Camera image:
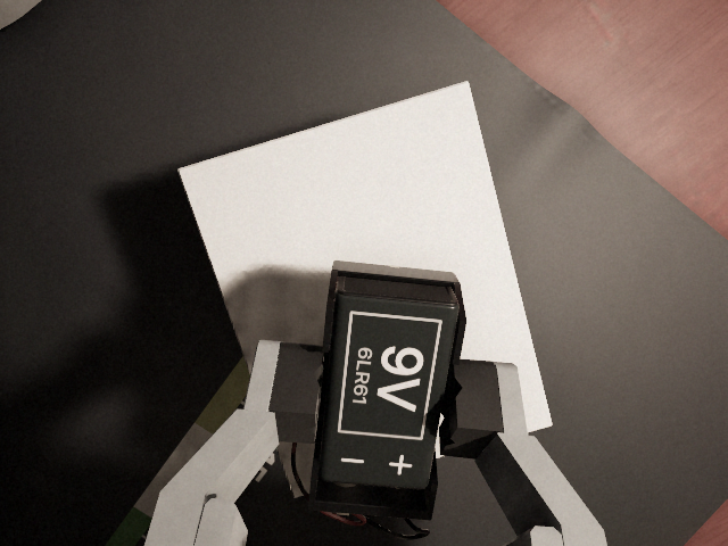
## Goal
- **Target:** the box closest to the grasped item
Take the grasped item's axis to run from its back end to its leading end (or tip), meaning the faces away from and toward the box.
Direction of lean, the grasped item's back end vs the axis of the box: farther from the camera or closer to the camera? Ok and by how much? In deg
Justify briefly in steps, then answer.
If it were straight, the grasped item would be seen about 21° from end-on
It's seen about 28° from end-on
Its back end leans 28 - 21 = 7° farther from the camera, so its leading end points closer to the camera
=> 7° farther
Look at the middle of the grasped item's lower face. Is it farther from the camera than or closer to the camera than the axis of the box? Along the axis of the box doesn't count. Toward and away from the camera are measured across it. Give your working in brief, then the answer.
Leading end at (380, 368), box at (375, 304)
Gap along the axis ≈ 22.6 mm
Pushed straight on, it lands at (376, 341)
Its miss has a component of 36.1 px farther from the camera
Scale that way ≈ 3.26 px/mm
Offset = 36.1 / 3.26 = 11.1 mm
=> farther
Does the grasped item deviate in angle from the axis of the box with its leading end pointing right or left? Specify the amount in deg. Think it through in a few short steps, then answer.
Leading end at (380, 368)
20 mm back along its center line: (383, 413)
If it were straight, that would be at (385, 402)
The difference has a component of 3.5 px left
At about 4.64 px/mm, that's 3.5 / 4.64 = 0.8 mm
Its back end leans asin(0.8 / 20) = 2° that way, so its leading end points right
=> 2° right
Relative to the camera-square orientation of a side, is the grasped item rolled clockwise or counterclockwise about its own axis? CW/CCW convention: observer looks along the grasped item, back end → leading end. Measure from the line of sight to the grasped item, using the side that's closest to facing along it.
clockwise
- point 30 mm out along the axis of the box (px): (380, 334)
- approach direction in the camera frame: [-0.02, -0.17, 0.98]
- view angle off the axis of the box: 14°
